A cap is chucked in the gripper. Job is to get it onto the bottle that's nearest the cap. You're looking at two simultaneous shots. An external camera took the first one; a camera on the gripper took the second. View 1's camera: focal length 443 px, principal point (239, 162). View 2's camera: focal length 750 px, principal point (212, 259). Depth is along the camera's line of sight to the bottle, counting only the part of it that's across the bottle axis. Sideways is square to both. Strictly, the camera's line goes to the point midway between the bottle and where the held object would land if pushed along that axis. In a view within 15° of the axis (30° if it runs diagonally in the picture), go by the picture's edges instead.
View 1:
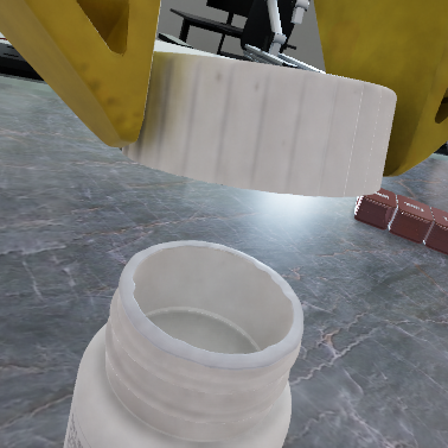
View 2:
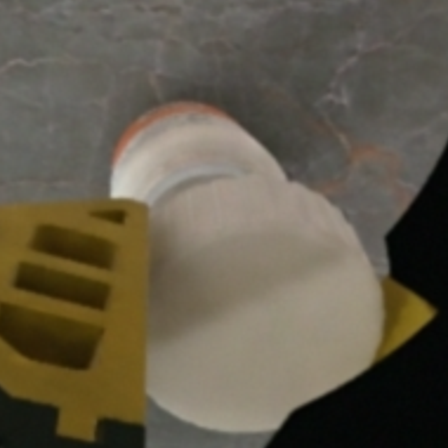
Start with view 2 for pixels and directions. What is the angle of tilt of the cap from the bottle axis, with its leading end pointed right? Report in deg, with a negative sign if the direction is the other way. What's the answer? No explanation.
6
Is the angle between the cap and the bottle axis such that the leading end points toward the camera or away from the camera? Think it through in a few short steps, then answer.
Leading end at (244, 286)
10 mm back along its center line: (252, 318)
If it were straight, that would be at (253, 306)
The difference has a component of 11.4 px away from the camera
At about 5.73 px/mm, that's 11.4 / 5.73 = 2.0 mm
Its tail end leans asin(2.0 / 10) = 12° that way, so its leading end points toward the camera
Answer: Toward
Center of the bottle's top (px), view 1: (215, 290)
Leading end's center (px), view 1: (249, 163)
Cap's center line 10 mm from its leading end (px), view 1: (258, 102)
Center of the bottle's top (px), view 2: (213, 247)
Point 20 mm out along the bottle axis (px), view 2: (225, 279)
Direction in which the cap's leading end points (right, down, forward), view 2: [-0.08, -0.50, 0.86]
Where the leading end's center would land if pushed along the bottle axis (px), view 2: (225, 242)
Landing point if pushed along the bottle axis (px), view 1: (208, 296)
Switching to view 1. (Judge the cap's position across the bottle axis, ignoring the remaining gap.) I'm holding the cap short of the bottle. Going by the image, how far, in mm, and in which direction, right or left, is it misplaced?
0.9 mm, left
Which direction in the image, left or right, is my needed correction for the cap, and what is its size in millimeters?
Right, 0.9 mm
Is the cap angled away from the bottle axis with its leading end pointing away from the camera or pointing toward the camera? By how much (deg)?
10° toward
